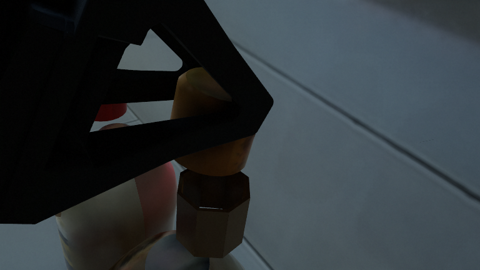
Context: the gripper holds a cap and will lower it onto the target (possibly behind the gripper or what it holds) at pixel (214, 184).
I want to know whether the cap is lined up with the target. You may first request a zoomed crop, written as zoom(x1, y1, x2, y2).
zoom(110, 40, 310, 240)
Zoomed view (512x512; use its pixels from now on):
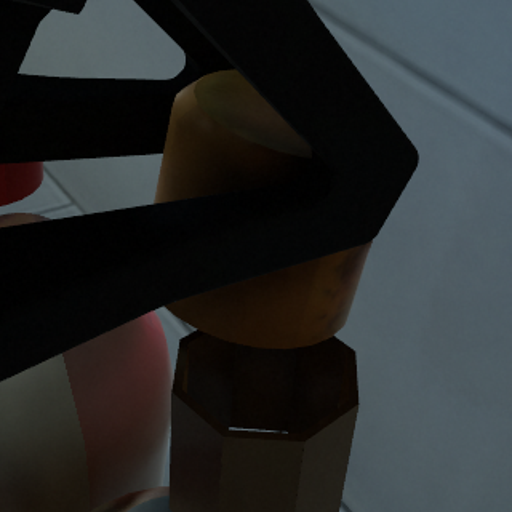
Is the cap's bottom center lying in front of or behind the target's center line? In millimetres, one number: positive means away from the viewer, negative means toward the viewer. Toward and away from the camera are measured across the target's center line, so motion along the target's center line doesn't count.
15.5
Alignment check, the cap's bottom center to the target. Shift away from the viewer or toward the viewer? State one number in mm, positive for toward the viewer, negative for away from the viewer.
15.5
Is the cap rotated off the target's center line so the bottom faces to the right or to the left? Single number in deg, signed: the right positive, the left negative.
-10
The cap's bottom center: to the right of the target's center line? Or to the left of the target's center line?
left
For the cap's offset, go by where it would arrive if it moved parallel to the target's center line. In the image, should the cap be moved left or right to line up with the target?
Right
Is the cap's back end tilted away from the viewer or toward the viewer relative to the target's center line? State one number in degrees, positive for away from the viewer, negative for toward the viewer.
6
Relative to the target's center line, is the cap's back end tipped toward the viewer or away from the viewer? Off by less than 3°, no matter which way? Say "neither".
away
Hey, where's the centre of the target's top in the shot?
(267, 370)
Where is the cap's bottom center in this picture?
(248, 280)
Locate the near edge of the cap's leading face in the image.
(243, 345)
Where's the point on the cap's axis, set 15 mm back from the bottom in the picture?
(272, 198)
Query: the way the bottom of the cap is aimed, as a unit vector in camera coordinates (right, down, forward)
[-0.28, 0.83, 0.48]
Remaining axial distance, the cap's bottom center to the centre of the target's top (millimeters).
4.1 mm
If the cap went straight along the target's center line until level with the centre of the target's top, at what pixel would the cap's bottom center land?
(247, 300)
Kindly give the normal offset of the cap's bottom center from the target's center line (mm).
16.1 mm
